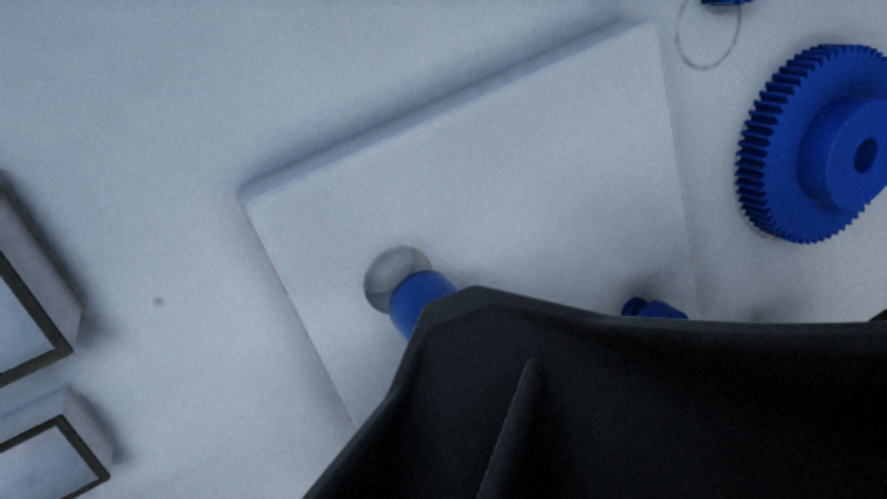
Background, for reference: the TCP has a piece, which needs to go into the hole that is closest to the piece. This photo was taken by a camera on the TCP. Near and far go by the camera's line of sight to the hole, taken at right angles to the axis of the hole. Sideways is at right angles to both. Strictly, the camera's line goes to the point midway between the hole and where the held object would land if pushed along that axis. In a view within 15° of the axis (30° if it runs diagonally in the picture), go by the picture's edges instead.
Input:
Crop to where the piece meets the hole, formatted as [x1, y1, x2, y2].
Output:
[350, 200, 510, 360]
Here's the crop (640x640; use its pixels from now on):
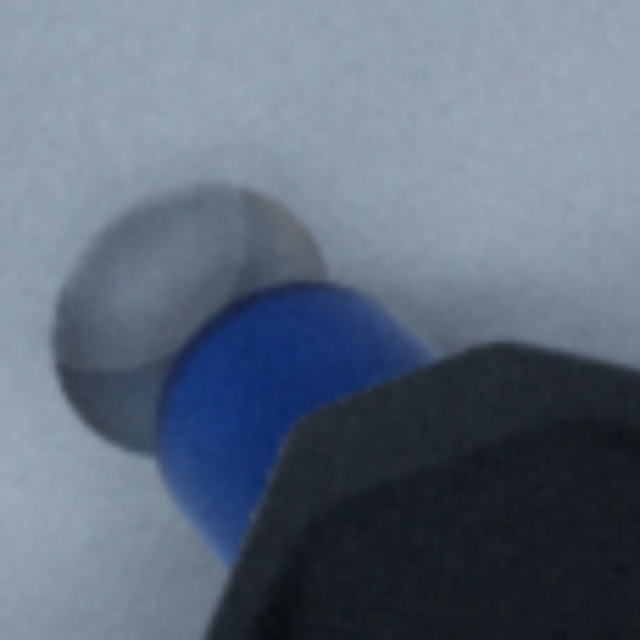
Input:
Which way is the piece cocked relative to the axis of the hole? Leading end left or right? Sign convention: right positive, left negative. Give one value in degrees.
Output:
0.4
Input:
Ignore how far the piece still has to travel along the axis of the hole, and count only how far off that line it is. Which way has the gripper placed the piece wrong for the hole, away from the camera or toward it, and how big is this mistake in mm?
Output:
Away from the camera, 4 mm.
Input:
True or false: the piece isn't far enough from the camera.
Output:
False
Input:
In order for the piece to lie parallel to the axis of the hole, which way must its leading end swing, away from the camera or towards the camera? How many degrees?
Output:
towards, 3.1°
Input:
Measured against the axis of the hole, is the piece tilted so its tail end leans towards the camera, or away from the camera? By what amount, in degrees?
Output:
towards, 3.1°
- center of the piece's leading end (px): (289, 413)
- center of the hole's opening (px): (196, 324)
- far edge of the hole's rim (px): (282, 413)
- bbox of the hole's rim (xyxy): [55, 187, 331, 458]
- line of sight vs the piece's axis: 29.5°
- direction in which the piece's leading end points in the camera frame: [-0.37, -0.28, 0.89]
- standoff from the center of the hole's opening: 8 mm
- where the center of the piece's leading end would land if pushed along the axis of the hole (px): (236, 359)
